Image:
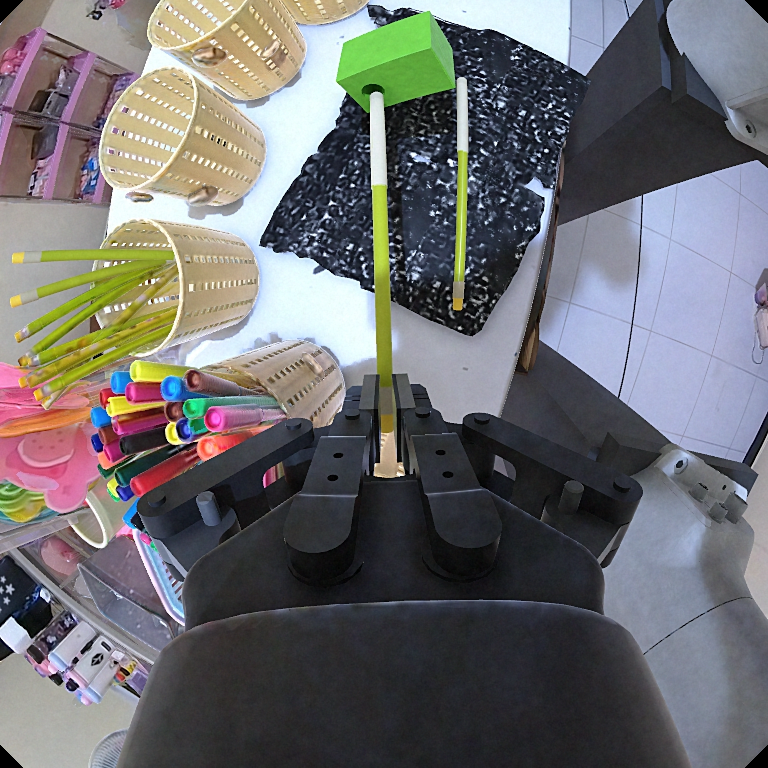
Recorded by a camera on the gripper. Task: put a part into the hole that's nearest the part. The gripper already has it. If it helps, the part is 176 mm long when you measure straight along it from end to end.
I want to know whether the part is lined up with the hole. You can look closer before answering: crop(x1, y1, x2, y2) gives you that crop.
crop(320, 60, 420, 160)
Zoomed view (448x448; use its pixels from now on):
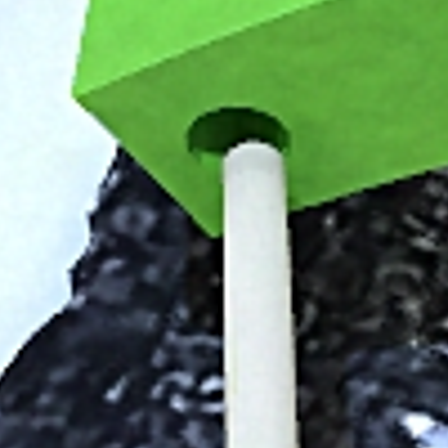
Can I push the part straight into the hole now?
No. Tilt the part's tail end 5 degrees left, pivoting on its leading end. Shift the part 2.0 mm left. Then guide it straight in.
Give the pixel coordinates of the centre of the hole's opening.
(238, 141)
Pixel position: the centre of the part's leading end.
(253, 155)
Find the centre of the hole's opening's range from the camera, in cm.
21.9 cm
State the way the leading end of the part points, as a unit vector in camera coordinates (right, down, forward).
[-0.03, -1.00, -0.03]
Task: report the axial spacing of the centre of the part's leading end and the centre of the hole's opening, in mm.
2.6 mm
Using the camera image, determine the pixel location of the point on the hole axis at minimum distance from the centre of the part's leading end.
(236, 155)
